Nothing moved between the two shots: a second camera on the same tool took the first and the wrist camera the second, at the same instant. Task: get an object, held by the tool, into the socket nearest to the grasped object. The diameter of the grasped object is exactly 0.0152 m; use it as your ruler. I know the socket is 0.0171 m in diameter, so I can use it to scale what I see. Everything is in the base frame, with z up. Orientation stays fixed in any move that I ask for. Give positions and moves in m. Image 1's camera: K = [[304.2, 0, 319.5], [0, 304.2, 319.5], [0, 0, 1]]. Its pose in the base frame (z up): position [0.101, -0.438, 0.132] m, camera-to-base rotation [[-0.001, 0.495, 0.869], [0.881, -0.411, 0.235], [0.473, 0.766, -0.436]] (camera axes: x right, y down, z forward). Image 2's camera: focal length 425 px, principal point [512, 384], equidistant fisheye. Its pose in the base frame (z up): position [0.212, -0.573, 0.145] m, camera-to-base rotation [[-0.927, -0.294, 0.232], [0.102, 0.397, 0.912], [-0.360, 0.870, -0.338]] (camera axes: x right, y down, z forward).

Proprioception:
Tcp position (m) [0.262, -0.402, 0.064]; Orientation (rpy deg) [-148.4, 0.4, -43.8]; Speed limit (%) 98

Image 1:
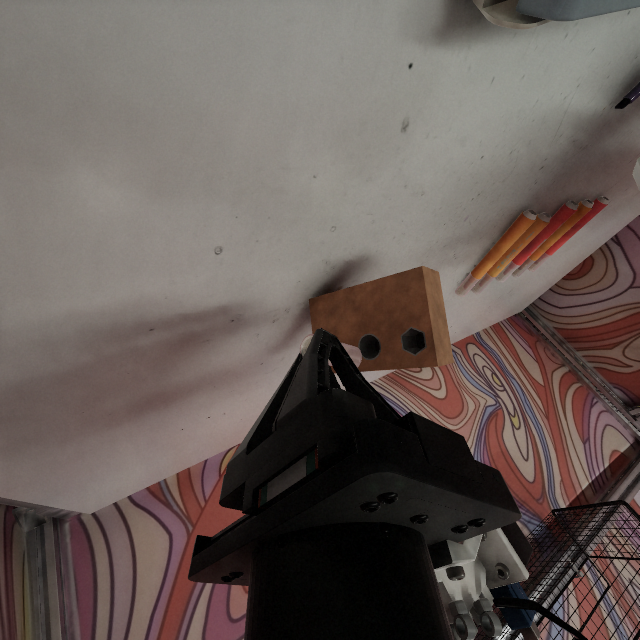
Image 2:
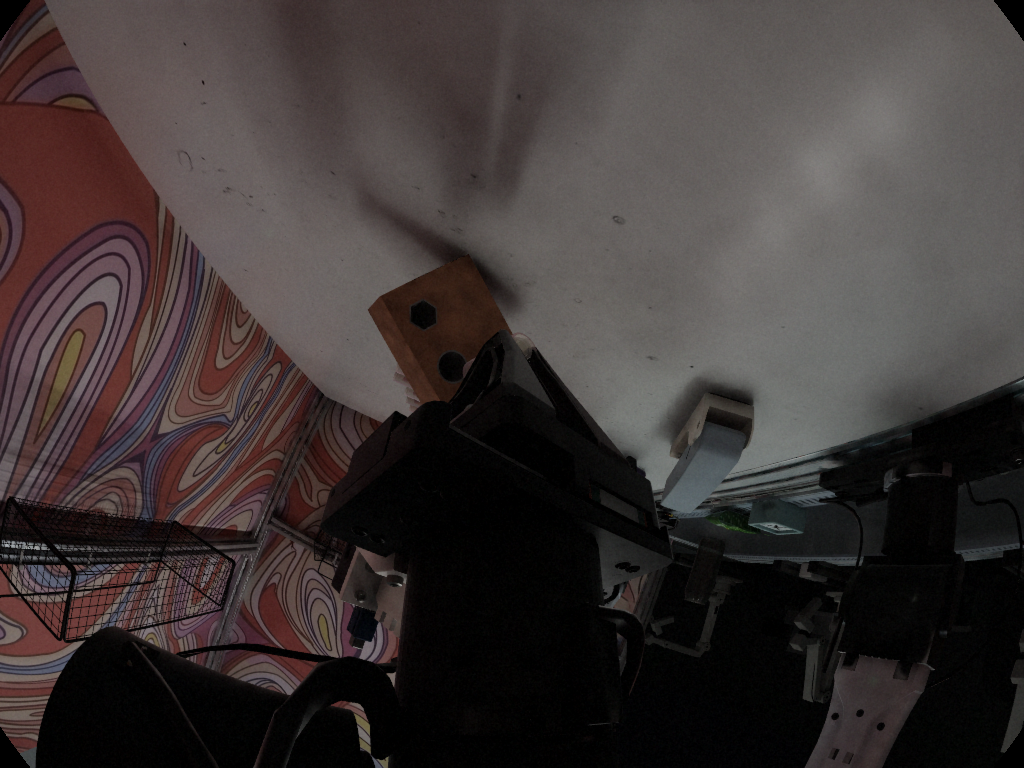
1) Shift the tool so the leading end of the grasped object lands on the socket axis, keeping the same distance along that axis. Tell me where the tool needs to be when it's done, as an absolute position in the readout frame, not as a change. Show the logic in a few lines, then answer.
Now at [0.262, -0.402, 0.064]
Move by [0.002, -0.001, -0.009]
x: 0.262 + 0.002 = 0.264
y: -0.402 - 0.001 = -0.403
z: 0.064 - 0.009 = 0.055
Answer: [0.264, -0.403, 0.055]

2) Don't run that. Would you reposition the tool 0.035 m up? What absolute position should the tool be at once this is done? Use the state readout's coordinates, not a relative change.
[0.262, -0.402, 0.099]
